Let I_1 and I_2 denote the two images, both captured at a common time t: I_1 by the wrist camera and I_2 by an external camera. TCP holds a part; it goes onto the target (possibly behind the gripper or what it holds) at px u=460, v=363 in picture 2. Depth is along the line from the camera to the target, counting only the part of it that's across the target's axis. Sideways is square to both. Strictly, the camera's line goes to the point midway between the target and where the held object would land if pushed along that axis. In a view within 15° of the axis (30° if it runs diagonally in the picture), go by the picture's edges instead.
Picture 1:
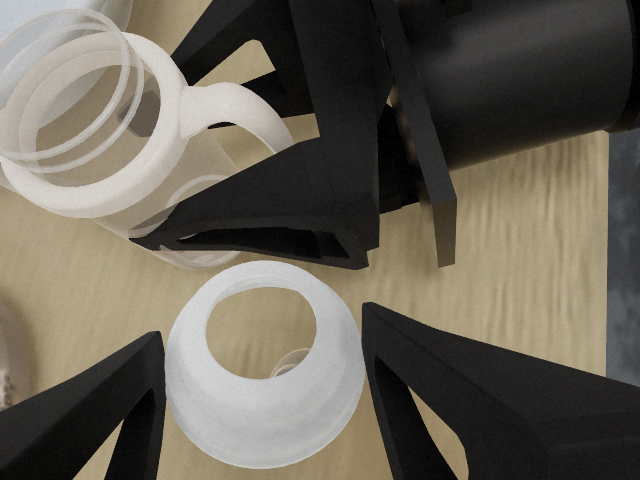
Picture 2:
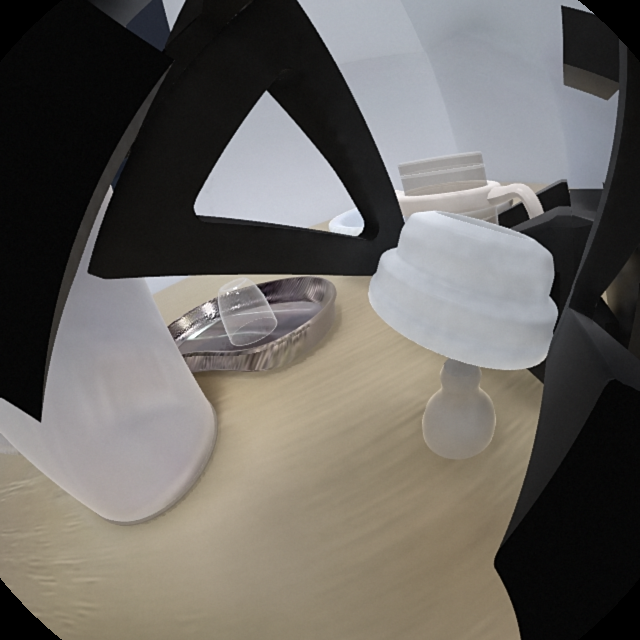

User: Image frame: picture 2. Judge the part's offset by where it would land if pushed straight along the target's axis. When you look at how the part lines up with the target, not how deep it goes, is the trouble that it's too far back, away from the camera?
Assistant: Yes
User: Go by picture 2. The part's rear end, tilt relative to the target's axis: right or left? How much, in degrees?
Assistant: 20° right
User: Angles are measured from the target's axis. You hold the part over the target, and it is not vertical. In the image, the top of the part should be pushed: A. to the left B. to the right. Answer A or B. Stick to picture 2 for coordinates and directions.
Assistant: A
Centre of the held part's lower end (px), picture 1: [266, 363]
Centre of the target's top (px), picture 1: [288, 385]
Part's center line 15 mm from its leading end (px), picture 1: [263, 340]
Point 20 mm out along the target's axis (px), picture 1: [269, 383]
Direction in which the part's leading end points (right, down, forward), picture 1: [-0.04, 0.57, 0.82]
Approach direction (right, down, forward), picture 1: [0.18, 0.30, 0.94]
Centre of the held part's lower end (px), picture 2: [461, 311]
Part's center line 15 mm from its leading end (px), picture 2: [476, 257]
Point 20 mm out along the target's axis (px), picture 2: [457, 298]
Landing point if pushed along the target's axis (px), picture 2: [463, 349]
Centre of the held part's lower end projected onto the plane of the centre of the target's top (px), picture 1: [278, 366]
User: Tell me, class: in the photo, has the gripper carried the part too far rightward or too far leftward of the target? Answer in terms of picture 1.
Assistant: It has carried it too far leftward.
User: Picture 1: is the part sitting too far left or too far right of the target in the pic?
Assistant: too far left
